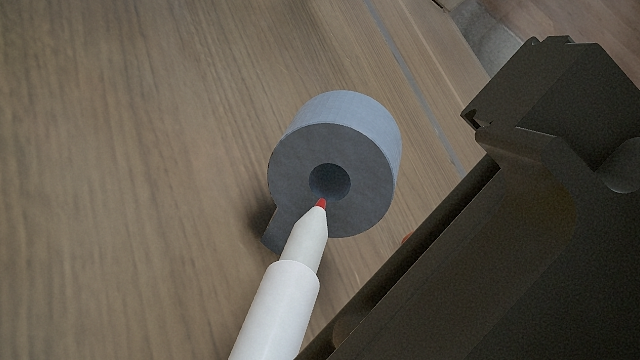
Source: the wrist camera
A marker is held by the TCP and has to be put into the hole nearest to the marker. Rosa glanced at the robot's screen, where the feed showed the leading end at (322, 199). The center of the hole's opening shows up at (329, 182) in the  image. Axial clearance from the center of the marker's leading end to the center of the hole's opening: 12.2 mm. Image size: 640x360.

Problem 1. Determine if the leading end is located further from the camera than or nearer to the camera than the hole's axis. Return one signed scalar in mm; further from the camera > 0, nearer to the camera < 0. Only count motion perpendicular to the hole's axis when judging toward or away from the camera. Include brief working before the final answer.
Leading end at (322, 199), hole at (329, 182)
Gap along the axis ≈ 12.2 mm
Pushed straight in, it lands at (329, 183)
Its miss has a component of 0.8 px further from the camera
Scale that way ≈ 2.61 px/mm
Offset = 0.8 / 2.61 = 0.3 mm
So: 0.3
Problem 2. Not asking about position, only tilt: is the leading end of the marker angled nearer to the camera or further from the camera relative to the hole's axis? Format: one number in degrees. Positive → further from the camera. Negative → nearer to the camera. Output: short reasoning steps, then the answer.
Leading end at (322, 199)
50 mm back along its center line: (281, 310)
If it were straight, that would be at (289, 285)
The difference has a component of 27.9 px further from the camera
At about 3.05 px/mm, that's 27.9 / 3.05 = 9.1 mm
Its tail end leans asin(9.1 / 50) = 10° that way, so its leading end points nearer to the camera
So: -10
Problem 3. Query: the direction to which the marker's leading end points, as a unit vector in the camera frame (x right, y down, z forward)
[0.23, -0.57, 0.79]
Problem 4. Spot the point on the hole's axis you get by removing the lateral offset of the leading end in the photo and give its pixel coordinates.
(323, 198)
